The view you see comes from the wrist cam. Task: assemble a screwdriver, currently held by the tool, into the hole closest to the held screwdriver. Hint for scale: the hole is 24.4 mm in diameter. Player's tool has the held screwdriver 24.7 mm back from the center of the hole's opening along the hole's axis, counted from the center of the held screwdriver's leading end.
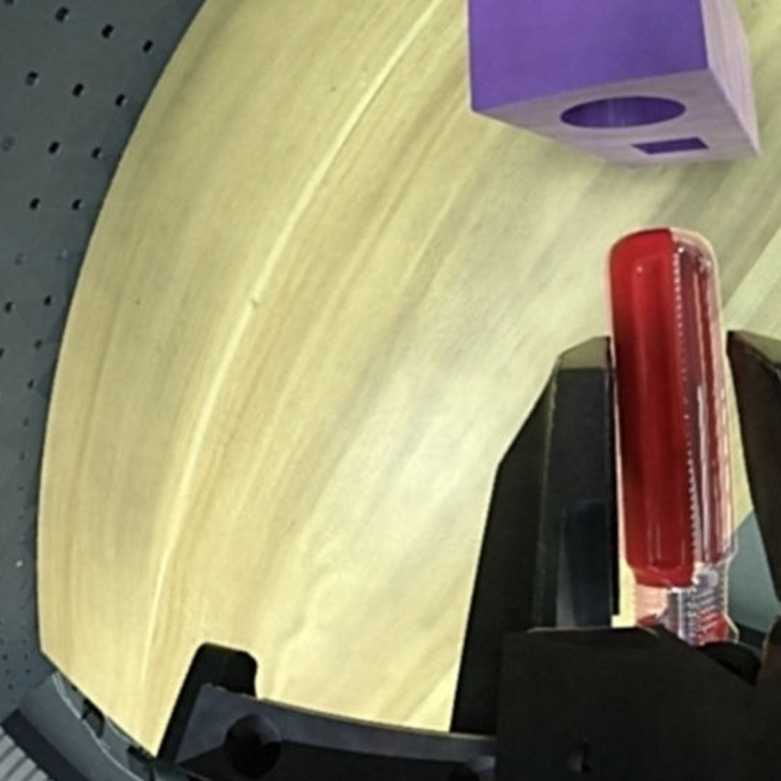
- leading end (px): (657, 238)
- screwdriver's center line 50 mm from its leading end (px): (674, 494)
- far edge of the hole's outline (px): (625, 127)

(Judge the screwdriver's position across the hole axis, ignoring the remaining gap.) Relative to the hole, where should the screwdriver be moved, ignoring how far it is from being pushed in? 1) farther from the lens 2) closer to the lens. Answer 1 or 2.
2

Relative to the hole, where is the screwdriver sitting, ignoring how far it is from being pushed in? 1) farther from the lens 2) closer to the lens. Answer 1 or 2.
1
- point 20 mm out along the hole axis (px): (630, 215)
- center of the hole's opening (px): (623, 113)

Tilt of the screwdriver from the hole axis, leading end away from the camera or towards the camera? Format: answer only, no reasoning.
away

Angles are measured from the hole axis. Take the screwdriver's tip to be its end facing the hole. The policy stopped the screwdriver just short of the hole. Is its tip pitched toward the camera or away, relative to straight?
Its tip is pitched away from the camera.
